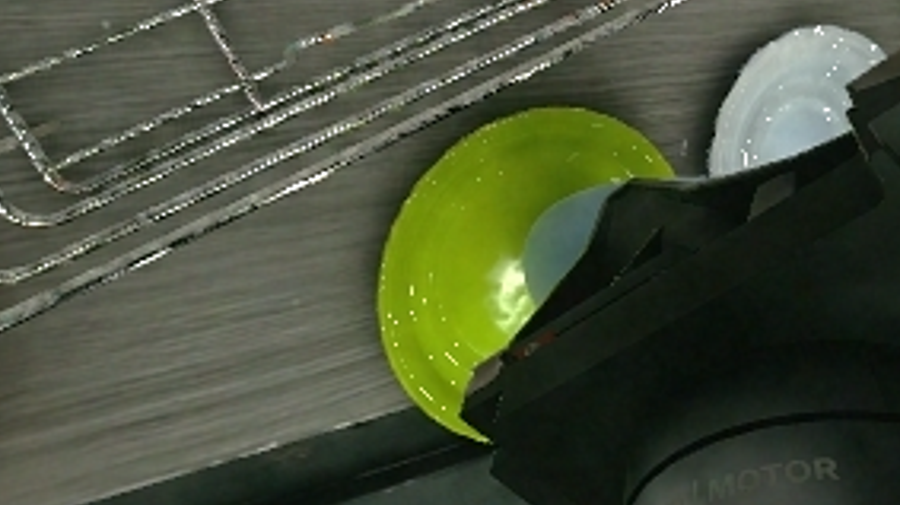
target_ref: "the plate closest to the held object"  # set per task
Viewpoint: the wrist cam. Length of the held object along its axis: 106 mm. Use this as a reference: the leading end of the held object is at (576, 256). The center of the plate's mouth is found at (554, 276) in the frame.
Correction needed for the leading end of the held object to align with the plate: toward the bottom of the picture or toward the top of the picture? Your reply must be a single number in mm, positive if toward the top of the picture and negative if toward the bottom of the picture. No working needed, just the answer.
-9.8
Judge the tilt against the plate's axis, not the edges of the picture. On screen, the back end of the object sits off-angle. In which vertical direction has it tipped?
Up
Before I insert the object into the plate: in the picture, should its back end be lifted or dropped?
Dropped
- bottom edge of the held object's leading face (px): (580, 316)
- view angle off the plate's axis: 28.6°
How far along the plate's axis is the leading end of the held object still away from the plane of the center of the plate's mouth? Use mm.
Unclear from this far: about 0 to 18 mm. A closer look would help.
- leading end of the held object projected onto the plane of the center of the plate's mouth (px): (570, 252)
